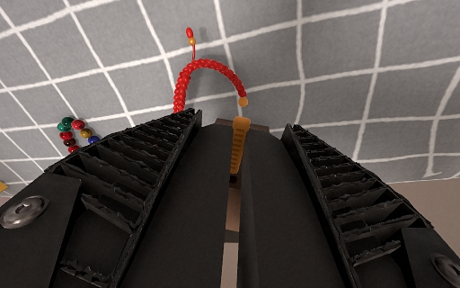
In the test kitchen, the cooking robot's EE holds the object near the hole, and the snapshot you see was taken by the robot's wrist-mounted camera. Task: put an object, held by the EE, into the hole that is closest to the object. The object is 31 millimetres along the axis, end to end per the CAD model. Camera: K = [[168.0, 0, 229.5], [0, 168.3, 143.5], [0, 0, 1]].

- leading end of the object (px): (230,171)
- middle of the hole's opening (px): (229,178)
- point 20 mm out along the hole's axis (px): (234,146)
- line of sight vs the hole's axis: 47 deg
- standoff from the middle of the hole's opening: 2.7 mm
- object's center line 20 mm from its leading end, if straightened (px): (235,138)
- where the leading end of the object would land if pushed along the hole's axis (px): (230,175)

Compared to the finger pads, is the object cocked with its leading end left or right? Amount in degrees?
2 deg left

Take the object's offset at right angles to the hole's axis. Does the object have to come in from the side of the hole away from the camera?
Yes

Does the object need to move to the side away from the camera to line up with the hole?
No

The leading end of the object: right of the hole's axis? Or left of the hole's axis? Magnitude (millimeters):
0.1 mm right

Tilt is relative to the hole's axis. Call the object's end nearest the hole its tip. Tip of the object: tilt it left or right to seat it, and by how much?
Right by 4°

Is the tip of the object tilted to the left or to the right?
The tip is tilted to the left.
